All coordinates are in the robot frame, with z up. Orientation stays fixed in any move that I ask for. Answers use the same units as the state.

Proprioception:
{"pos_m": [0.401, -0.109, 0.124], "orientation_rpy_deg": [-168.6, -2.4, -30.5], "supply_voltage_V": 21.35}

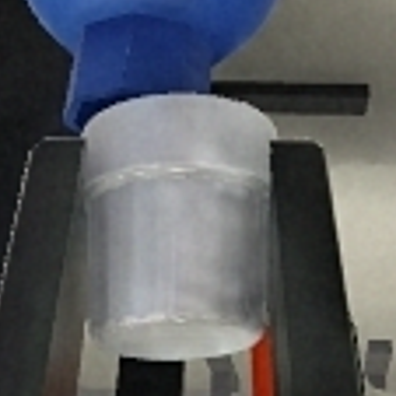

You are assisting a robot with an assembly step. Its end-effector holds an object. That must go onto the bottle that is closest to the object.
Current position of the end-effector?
[0.401, -0.109, 0.124]
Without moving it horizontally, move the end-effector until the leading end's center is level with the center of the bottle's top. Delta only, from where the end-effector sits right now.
[0.000, 0.000, -0.003]
